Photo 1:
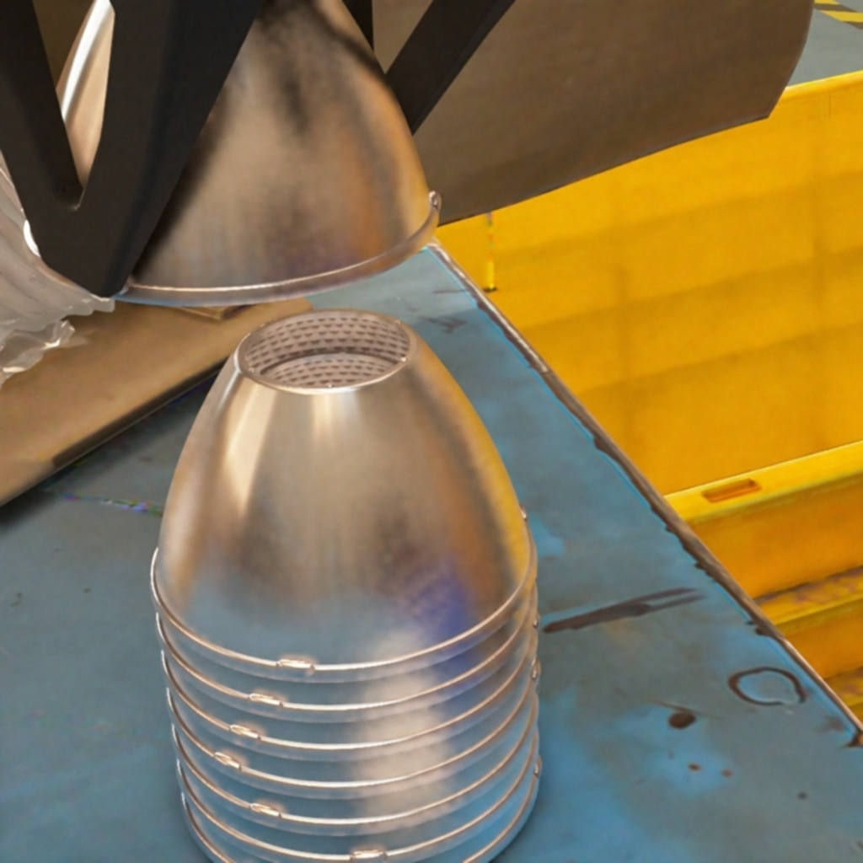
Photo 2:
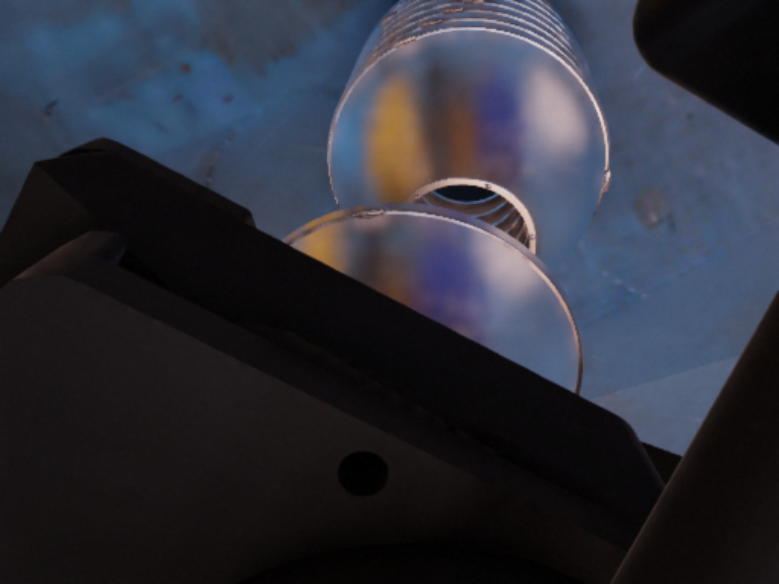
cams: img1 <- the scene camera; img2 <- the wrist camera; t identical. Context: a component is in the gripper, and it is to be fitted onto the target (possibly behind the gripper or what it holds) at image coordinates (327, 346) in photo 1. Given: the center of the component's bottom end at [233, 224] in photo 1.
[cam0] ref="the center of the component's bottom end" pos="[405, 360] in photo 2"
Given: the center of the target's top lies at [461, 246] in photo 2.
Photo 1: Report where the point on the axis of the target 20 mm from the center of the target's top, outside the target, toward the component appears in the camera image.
[319, 239]

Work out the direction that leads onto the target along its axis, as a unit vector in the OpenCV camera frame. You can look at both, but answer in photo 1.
[0.04, 0.87, 0.49]

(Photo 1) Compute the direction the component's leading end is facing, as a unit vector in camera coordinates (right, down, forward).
[0.02, 0.88, 0.47]

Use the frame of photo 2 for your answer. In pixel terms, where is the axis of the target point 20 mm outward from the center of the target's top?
[458, 296]

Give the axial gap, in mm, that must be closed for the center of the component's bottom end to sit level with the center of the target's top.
18.2 mm

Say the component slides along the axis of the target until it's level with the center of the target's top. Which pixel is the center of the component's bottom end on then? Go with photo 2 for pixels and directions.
[412, 312]

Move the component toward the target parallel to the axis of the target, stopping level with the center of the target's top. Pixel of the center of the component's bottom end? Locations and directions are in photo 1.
[242, 319]

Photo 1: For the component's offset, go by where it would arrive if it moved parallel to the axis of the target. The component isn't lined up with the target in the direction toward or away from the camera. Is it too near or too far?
Too far

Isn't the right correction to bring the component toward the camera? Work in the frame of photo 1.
Yes

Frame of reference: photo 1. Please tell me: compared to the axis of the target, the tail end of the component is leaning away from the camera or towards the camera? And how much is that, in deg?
away, 1.3°

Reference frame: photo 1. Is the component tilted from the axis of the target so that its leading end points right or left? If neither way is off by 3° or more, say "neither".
neither
